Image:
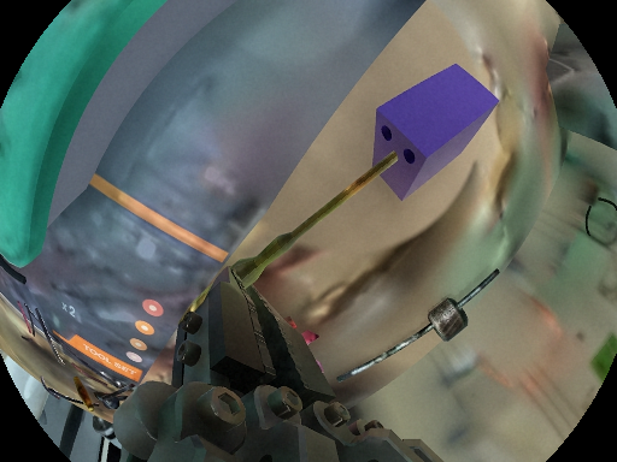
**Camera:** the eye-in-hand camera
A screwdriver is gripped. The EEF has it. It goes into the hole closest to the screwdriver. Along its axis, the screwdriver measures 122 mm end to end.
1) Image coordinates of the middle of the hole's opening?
(409, 156)
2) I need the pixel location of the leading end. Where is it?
(395, 155)
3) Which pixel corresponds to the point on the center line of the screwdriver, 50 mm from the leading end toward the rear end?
(286, 240)
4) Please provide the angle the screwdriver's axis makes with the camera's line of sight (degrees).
73°
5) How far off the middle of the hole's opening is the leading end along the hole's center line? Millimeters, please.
3 mm
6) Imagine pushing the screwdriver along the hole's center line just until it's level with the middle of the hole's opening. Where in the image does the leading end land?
(402, 150)
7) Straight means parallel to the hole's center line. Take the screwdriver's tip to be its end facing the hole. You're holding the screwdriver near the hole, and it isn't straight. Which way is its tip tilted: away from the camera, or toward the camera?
toward
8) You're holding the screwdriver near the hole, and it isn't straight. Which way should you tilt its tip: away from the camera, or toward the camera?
away
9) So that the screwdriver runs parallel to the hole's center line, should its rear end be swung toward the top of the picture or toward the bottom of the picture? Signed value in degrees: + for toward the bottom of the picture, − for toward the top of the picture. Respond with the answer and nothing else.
-1
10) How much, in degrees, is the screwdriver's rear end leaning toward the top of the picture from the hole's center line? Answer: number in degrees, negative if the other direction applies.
-1
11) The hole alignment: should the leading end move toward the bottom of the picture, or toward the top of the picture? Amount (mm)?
Down, 3 mm
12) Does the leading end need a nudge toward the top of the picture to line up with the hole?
No
